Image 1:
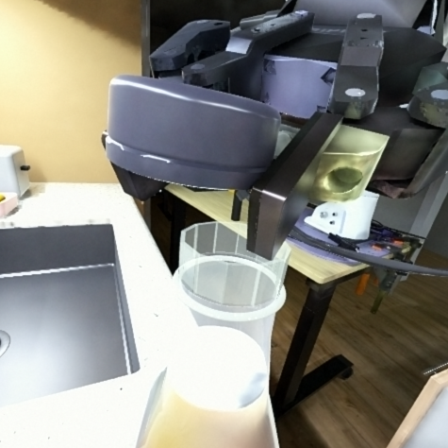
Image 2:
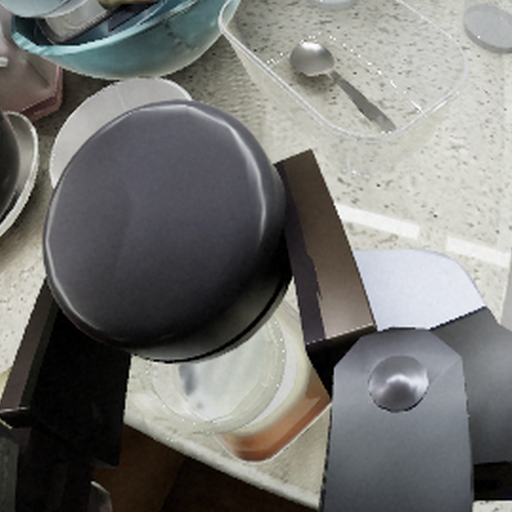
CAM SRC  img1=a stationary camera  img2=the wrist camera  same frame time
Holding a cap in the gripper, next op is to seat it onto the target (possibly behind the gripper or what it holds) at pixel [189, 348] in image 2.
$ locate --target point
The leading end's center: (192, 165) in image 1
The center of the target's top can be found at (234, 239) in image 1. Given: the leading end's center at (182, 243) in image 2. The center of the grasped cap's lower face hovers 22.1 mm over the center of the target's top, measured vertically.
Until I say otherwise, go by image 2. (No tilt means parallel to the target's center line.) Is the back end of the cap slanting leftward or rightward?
It slants leftward.
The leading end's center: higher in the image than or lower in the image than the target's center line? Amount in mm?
14.9 mm higher
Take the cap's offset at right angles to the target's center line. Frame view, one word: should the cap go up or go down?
down
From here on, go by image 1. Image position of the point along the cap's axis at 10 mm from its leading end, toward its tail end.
(197, 122)
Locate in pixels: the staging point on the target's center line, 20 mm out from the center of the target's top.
(243, 174)
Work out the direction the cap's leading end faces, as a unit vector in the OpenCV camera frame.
[-0.17, 0.87, 0.46]
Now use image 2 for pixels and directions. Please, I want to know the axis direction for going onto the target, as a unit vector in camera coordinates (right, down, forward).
[0.33, 0.37, 0.87]
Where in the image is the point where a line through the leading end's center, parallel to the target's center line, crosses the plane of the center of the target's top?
(214, 279)
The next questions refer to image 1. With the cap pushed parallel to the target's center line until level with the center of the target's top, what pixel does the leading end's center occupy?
(187, 244)
